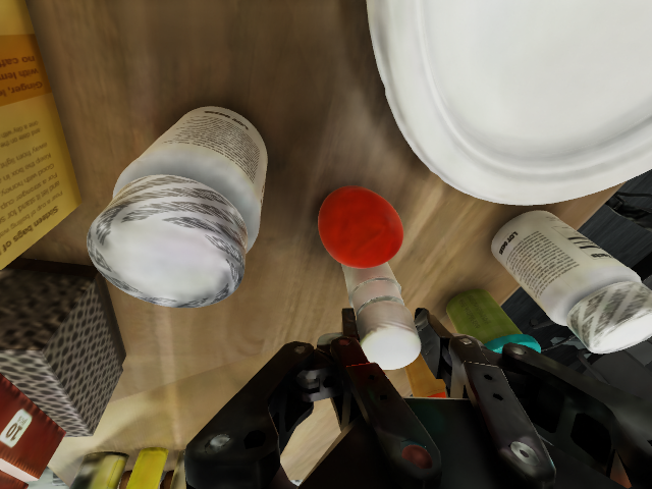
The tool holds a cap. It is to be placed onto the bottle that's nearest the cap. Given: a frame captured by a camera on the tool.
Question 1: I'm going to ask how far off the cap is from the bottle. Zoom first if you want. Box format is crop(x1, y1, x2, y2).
crop(330, 290, 440, 400)
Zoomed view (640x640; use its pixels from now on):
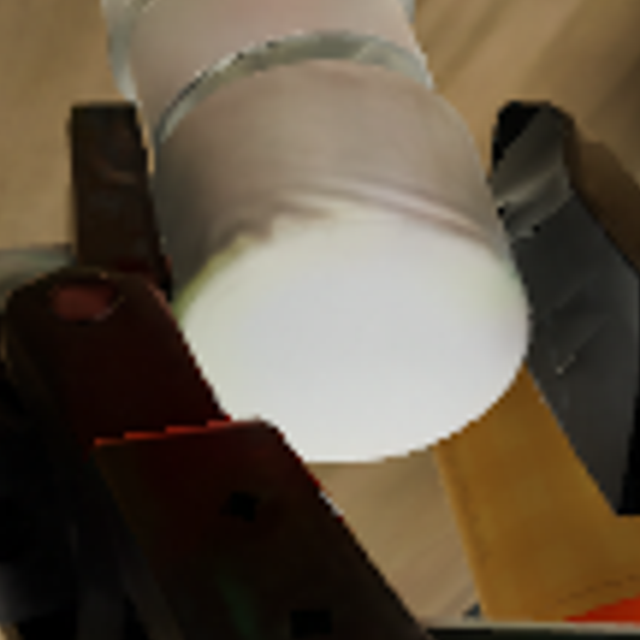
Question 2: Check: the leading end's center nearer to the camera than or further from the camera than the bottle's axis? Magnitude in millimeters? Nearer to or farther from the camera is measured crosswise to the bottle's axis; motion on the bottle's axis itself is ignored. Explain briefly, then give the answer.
Leading end at [311, 187], bottle at [293, 129]
Gap along the axis ≈ 5.9 mm
Pushed straight on, it lands at [296, 138]
Its miss has a component of 9.5 px further from the camera
Scale that way ≈ 5.77 px/mm
Offset = 9.5 / 5.77 = 1.6 mm
Final answer: 1.6 mm further
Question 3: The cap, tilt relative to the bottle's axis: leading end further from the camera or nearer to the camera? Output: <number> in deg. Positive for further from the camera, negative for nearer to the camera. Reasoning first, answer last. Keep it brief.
Leading end at [311, 187]
20 mm back along its center line: [351, 353]
If it were straight, that would be at [372, 374]
The difference has a component of 21.4 px nearer to the camera
At about 5.55 px/mm, that's 21.4 / 5.55 = 3.9 mm
Its rear end leans asin(3.9 / 20) = 11° that way, so its leading end points further from the camera
Final answer: 11
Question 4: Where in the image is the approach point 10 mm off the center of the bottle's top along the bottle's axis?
[321, 213]
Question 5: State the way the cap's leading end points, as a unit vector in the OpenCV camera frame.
[0.01, -0.49, 0.87]
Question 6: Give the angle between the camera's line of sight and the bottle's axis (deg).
55
